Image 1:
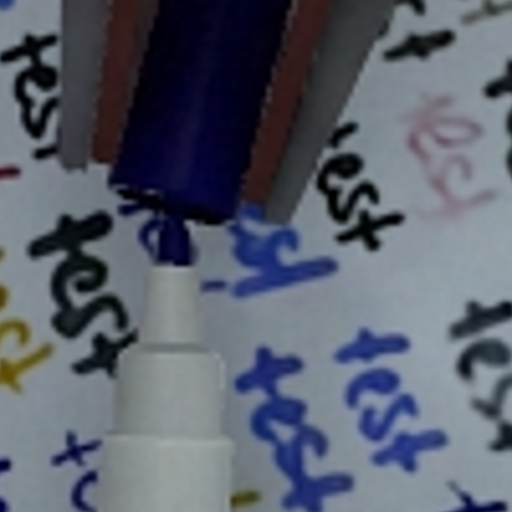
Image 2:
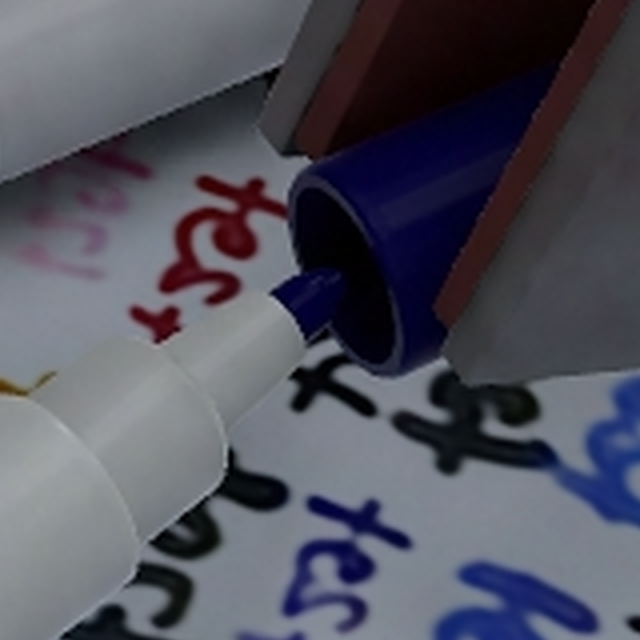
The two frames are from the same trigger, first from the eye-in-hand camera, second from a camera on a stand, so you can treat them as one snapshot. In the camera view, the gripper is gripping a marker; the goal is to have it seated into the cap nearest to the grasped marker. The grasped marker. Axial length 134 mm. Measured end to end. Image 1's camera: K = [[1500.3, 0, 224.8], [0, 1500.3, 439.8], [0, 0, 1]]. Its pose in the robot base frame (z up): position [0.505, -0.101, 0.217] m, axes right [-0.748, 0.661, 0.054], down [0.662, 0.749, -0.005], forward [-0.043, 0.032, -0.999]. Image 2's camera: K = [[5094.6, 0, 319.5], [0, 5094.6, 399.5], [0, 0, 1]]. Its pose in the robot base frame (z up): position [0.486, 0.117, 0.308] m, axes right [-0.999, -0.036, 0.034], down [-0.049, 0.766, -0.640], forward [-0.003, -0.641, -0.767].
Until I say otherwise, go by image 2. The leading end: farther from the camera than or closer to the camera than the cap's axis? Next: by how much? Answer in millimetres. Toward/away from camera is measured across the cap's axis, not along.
Closer, 1.2 mm
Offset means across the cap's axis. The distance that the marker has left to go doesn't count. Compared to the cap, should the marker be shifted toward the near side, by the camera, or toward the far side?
Toward the far side, 1.2 mm.
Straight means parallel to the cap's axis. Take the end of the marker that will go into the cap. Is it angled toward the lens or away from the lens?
Away from the lens
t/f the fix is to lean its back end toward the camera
false
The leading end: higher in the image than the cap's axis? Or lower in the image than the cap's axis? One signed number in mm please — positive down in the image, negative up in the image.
-0.1
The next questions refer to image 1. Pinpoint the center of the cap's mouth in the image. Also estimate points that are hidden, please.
(171, 207)
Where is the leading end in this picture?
(175, 209)
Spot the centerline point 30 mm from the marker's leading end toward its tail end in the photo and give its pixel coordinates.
(165, 462)
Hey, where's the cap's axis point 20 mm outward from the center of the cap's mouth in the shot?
(127, 369)
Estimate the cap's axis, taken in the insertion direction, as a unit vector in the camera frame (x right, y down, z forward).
[0.26, -0.97, 0.01]
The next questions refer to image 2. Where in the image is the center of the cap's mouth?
(344, 276)
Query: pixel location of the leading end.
(345, 274)
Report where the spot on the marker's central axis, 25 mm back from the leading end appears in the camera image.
(83, 471)
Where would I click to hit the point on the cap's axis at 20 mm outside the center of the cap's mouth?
(98, 385)
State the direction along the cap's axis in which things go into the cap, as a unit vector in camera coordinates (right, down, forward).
[0.85, -0.39, 0.35]
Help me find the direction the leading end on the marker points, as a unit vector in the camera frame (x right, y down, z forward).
[0.72, -0.55, 0.43]
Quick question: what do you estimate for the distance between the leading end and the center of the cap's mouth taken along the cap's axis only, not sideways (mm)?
0.3 mm
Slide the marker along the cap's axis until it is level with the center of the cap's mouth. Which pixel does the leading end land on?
(349, 272)
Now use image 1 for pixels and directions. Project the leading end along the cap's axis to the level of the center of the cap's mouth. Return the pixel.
(176, 207)
